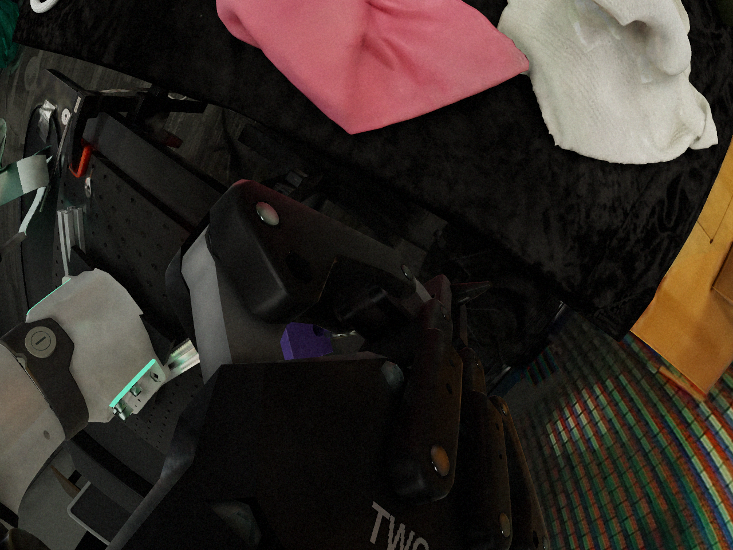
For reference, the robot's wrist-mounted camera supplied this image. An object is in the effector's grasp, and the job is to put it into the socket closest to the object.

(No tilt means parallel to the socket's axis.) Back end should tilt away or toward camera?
away
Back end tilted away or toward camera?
toward
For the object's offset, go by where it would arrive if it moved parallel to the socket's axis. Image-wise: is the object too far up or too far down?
Too far down
